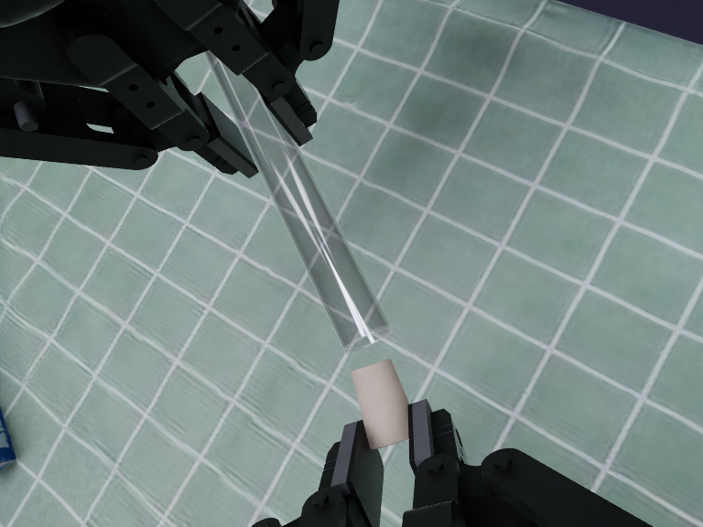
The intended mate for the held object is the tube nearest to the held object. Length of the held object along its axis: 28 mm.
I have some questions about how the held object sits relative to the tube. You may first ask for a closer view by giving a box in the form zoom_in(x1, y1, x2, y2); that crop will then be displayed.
zoom_in(300, 280, 490, 470)
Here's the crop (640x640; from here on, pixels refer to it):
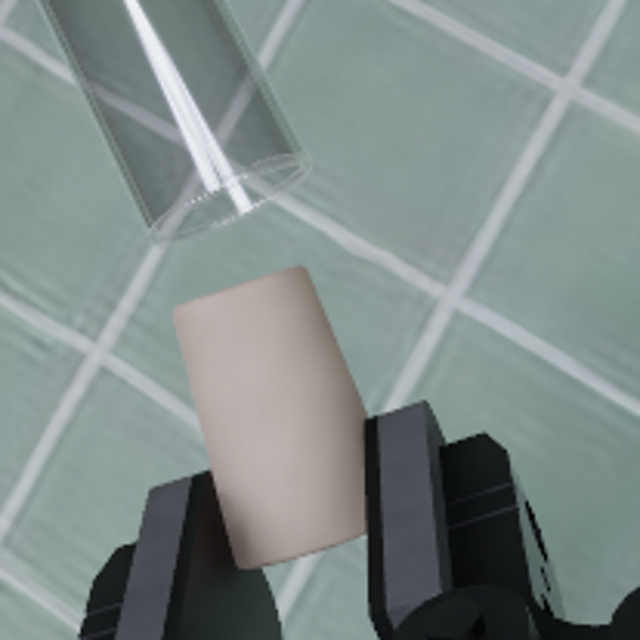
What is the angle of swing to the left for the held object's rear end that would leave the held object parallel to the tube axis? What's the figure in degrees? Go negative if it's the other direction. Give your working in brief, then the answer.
Leading end at x=237, y=286
20 mm back along its center line: x=298, y=467
If it were straight, that would be at x=322, y=457
The difference has a component of 26.2 px to the left
At about 9.5 px/mm, that's 26.2 / 9.5 = 2.8 mm
Its rear end leans asin(2.8 / 20) = 8° that way, so its leading end points to the right
So: -8
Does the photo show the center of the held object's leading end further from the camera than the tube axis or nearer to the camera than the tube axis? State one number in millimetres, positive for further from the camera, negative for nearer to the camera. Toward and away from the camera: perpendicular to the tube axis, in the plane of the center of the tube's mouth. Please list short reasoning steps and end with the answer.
Leading end at x=237, y=286, tube at x=233, y=206
Gap along the axis ≈ 7.3 mm
Pushed straight in, it lands at x=208, y=226
Its miss has a component of 7.3 px further from the camera
Scale that way ≈ 1.79 px/mm
Offset = 7.3 / 1.79 = 4.1 mm
So: +4.1
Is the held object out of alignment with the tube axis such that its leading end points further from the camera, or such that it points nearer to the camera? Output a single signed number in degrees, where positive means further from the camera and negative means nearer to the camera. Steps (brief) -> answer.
If it were straight, the held object would be seen about 81° from end-on
It's seen about 88° from end-on
Its rear end leans 88 - 81 = 7° further from the camera, so its leading end points nearer to the camera
So: -7
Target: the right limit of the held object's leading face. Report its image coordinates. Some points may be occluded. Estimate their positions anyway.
x=305, y=263
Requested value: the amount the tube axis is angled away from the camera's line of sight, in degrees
79°
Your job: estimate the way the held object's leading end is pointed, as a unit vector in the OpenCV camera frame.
[-0.31, -0.93, 0.21]
